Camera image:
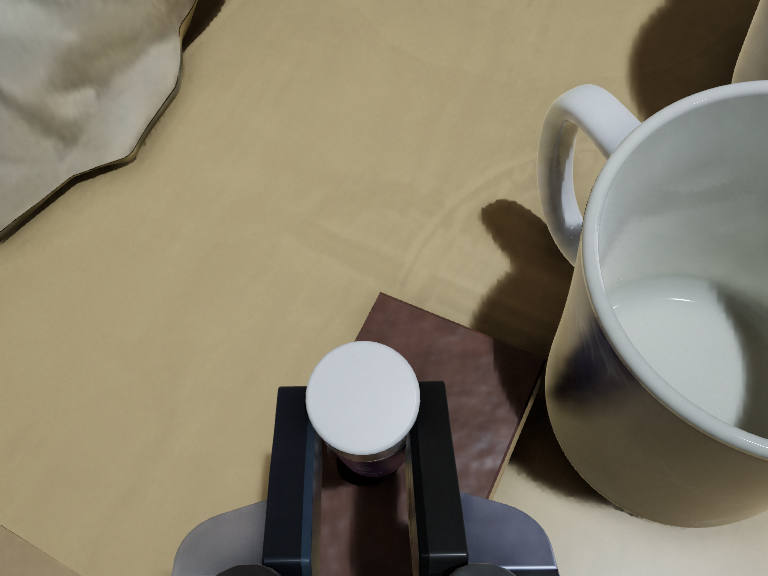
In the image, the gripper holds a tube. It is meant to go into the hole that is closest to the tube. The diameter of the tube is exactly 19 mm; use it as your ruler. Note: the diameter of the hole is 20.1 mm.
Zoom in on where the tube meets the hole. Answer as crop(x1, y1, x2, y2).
crop(270, 296, 550, 576)
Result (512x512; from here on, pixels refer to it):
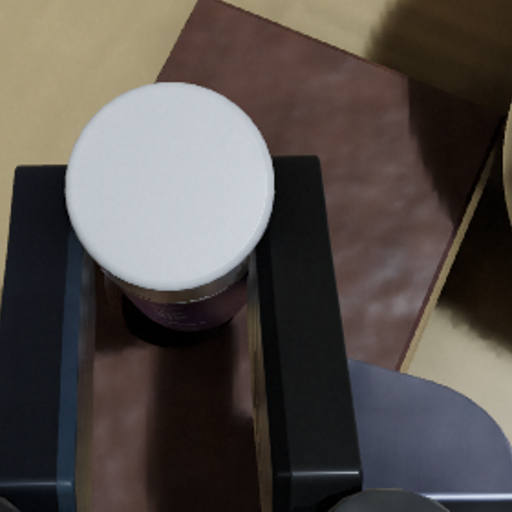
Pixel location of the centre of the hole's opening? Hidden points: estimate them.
(176, 274)
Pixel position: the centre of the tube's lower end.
(190, 259)
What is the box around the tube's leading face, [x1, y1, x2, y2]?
[120, 189, 260, 331]
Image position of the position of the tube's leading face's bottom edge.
(190, 331)
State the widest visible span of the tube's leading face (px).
142 px
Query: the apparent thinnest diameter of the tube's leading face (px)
139 px
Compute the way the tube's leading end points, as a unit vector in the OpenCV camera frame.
[0.02, 0.29, 0.96]
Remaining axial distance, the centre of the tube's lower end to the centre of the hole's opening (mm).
Hard to tell from nearly end-on: about 0 to 17 mm. A side view would help.
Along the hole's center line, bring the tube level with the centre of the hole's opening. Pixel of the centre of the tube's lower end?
(195, 268)
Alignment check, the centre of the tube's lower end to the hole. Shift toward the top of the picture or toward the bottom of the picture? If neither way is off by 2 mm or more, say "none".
none
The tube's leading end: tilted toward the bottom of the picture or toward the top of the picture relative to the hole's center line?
Up
